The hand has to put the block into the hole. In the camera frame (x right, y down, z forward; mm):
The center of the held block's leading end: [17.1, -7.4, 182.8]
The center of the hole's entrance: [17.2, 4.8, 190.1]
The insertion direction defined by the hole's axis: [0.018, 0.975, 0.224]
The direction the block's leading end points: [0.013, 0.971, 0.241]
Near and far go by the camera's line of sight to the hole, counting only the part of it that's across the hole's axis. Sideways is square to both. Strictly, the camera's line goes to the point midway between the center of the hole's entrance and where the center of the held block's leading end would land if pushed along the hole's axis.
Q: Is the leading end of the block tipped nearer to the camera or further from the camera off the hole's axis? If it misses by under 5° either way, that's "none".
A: none
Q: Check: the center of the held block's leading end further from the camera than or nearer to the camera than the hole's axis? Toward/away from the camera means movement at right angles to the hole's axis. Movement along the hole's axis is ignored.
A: nearer
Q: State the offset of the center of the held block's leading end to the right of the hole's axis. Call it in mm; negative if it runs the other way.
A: 0.5
